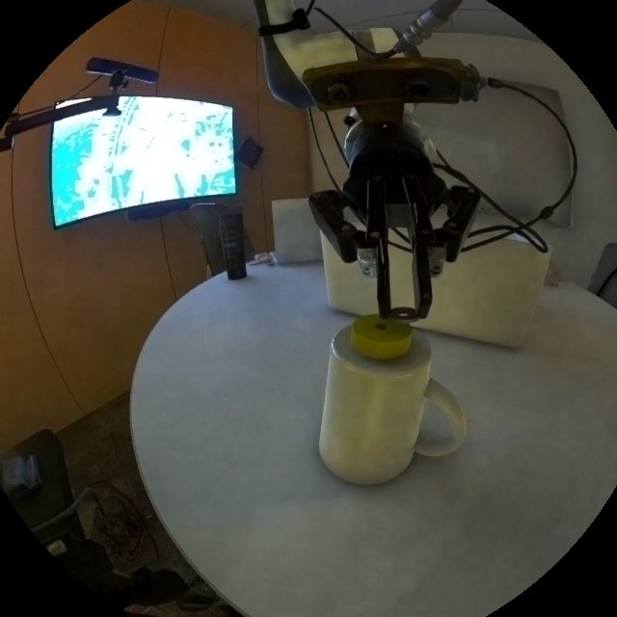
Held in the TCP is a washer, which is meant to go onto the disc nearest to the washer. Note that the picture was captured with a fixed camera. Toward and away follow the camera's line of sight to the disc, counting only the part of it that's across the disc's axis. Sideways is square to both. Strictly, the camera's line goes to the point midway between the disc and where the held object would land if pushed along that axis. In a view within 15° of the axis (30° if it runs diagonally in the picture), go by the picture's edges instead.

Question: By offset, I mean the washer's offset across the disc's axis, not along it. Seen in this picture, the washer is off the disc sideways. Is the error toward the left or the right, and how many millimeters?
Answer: Toward the right, 11.8 mm

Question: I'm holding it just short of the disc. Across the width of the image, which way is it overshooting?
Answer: To the right.

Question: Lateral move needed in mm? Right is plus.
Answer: -11.8 mm

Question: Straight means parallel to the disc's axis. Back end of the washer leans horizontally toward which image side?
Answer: Left
